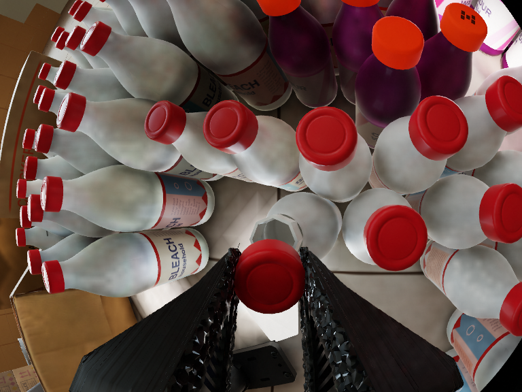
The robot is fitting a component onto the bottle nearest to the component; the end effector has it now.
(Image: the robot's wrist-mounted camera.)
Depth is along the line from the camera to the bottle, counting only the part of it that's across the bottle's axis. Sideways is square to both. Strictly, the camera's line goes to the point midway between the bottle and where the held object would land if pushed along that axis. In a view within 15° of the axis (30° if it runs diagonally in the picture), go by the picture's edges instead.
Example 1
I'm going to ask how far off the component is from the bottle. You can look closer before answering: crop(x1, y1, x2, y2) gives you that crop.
crop(200, 170, 370, 340)
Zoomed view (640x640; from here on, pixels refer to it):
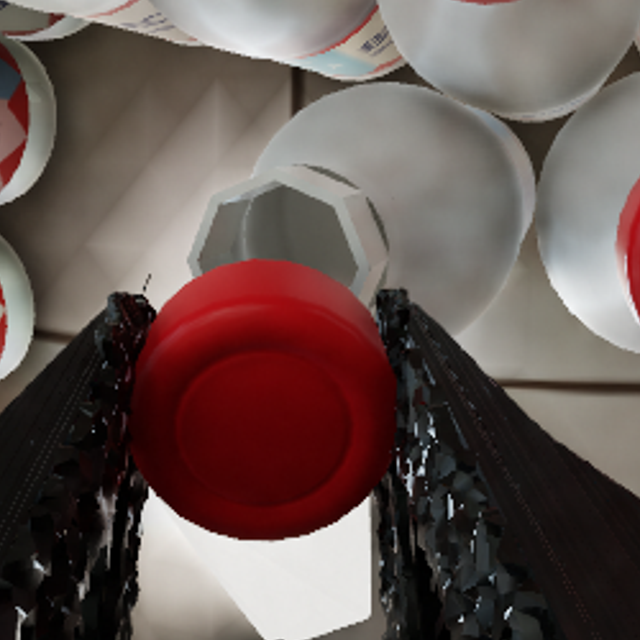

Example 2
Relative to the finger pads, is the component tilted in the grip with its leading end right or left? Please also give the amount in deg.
0°

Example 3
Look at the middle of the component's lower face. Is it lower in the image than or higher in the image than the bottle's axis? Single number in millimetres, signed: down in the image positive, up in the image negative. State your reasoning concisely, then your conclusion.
Leading end at [263, 379], bottle at [275, 265]
Gap along the axis ≈ 8.5 mm
Pushed straight on, it lands at [286, 362]
Its miss has a component of 90.1 px down in the image
Scale that way ≈ 7.95 px/mm
Offset = 90.1 / 7.95 = 11.3 mm
Answer: 11.3

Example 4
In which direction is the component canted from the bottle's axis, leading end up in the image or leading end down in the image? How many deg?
16° up

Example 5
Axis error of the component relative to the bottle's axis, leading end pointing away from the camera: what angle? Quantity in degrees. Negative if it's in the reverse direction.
13

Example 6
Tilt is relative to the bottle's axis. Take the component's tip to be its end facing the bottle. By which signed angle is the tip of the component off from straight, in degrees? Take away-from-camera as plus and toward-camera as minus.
+13°
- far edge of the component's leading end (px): [162, 441]
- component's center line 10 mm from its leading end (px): [263, 415]
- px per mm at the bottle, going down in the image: 8.0
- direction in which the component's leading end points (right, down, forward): [0.04, -0.06, 1.00]
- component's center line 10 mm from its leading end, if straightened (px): [231, 403]
